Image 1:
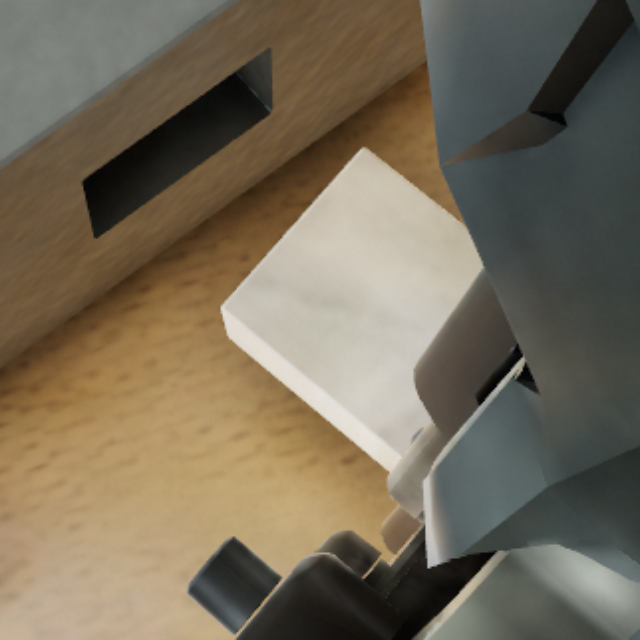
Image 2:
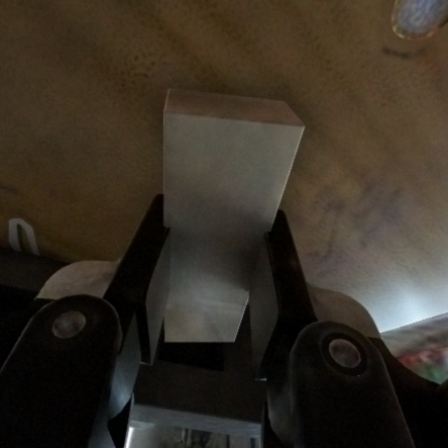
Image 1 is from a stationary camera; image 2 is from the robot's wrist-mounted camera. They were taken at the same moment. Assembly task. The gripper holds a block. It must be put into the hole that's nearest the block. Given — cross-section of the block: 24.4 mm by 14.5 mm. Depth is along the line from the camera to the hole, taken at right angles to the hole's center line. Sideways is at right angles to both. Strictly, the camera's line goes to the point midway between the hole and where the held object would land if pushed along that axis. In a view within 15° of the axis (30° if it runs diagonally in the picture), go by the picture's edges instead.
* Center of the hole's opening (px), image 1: [180, 145]
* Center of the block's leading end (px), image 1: [293, 242]
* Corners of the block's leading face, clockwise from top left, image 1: [363, 144], [363, 181], [226, 336], [218, 307]
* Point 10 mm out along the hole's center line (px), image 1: [233, 206]
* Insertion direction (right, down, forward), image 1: [-0.58, -0.72, 0.38]
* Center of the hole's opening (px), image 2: [193, 344]
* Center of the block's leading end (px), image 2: [199, 324]
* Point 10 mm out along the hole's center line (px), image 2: [200, 334]
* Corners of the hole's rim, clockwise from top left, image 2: [165, 319], [225, 331], [223, 372], [157, 359]
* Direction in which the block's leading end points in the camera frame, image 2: [-0.11, 0.74, 0.66]
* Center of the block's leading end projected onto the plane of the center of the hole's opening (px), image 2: [187, 343]
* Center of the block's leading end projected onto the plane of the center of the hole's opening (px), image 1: [197, 133]
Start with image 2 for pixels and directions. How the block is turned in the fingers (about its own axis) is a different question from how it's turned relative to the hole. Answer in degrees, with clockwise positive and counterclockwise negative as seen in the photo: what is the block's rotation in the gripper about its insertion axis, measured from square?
-8°
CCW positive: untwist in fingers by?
-8°
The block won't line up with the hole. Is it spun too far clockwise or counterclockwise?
It's spun 7° too far counterclockwise.
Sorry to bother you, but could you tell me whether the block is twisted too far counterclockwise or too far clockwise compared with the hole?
Counterclockwise
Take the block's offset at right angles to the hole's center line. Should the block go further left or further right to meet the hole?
right
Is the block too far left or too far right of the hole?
left
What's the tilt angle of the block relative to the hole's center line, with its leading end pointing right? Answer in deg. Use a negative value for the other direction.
+12
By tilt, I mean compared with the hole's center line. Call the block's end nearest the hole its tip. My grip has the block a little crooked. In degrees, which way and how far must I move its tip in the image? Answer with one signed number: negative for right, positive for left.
12°
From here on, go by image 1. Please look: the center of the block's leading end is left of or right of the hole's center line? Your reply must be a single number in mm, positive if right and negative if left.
+2.4
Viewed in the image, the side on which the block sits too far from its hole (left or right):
Right
